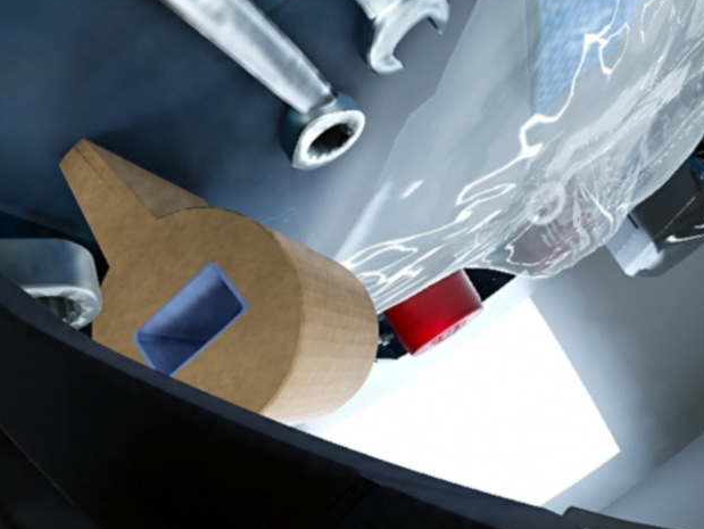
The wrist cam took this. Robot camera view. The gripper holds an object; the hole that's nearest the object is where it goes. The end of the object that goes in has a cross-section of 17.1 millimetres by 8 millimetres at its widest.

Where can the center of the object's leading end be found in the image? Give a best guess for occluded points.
(81, 304)
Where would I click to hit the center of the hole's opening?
(187, 323)
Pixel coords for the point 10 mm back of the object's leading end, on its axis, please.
(30, 288)
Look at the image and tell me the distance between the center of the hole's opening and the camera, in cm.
11.4 cm
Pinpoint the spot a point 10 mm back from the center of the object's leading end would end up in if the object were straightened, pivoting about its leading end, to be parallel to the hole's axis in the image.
(35, 294)
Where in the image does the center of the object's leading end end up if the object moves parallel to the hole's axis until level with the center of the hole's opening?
(165, 319)
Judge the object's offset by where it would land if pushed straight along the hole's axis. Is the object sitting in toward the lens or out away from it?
out
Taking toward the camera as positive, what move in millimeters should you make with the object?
5 mm
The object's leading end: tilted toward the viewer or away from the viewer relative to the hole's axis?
Toward
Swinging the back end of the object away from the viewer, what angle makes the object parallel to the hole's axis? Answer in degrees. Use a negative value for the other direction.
-8
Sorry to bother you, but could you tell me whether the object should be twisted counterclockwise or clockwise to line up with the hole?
Counterclockwise
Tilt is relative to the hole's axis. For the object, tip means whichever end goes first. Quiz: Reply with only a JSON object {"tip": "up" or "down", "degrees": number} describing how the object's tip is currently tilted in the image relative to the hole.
{"tip": "down", "degrees": 4}
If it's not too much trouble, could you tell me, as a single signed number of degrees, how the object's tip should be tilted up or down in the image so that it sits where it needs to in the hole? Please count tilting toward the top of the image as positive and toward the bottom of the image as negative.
+4°
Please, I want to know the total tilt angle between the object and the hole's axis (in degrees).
9°
